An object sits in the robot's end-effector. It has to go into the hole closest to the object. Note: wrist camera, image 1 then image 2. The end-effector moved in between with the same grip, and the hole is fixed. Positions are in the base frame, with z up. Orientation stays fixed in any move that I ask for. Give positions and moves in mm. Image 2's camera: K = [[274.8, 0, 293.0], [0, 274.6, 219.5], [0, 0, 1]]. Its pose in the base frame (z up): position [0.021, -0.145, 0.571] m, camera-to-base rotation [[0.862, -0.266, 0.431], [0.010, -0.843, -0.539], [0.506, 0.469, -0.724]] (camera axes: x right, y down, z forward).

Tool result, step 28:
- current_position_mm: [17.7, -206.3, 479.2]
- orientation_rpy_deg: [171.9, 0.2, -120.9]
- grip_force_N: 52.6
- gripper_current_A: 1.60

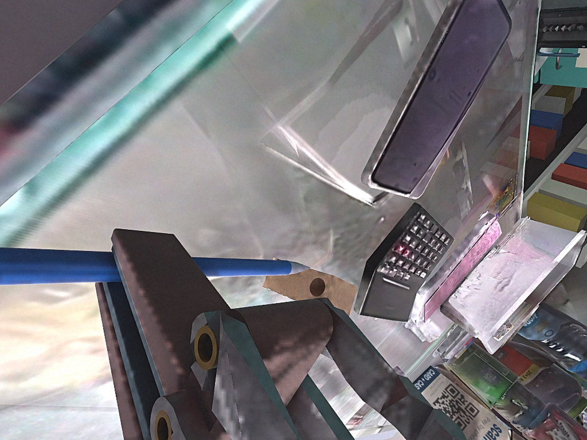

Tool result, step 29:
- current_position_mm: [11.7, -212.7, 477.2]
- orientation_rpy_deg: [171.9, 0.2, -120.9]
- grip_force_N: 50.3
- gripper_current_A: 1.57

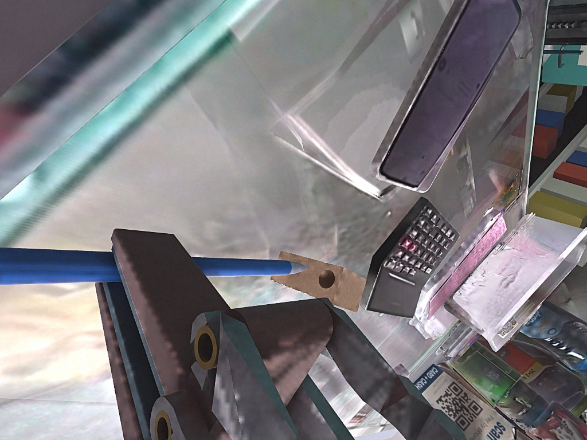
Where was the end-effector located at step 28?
[17.7, -206.3, 479.2]
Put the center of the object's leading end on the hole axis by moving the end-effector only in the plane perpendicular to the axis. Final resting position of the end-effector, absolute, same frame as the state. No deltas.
[10.5, -214.0, 478.6]
